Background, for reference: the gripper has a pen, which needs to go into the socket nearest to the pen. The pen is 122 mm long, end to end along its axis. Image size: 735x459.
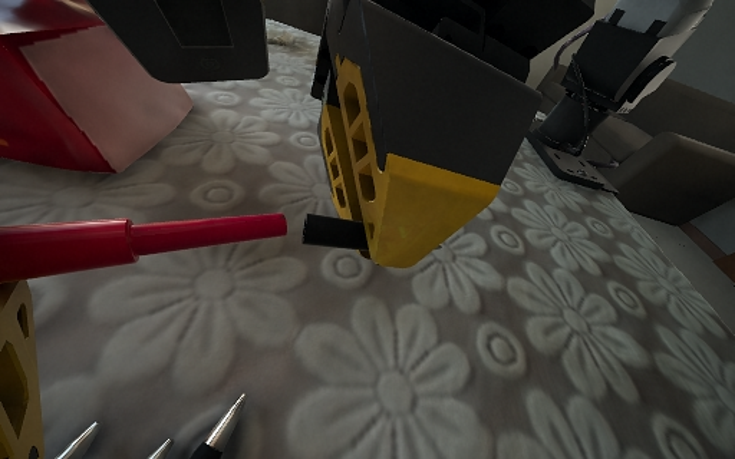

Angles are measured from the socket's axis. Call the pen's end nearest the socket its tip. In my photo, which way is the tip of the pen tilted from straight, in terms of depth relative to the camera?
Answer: Away from the camera
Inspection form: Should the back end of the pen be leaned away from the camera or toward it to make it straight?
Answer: The back end should be leaned 17° away from the camera.
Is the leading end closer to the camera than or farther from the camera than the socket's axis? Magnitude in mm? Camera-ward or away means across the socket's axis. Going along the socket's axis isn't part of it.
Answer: Hard to tell from this view: somewhere between 3 mm closer and 24 mm farther. I'd look again from closer, or from another side.
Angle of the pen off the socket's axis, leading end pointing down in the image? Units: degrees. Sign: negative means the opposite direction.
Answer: -14
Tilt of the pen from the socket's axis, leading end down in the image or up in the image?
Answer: Up
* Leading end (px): (283, 224)
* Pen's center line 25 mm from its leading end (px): (186, 235)
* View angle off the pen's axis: 74°
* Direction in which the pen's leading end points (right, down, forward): [0.80, -0.12, 0.59]
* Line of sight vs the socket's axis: 86°
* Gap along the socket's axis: 7 mm
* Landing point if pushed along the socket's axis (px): (304, 227)
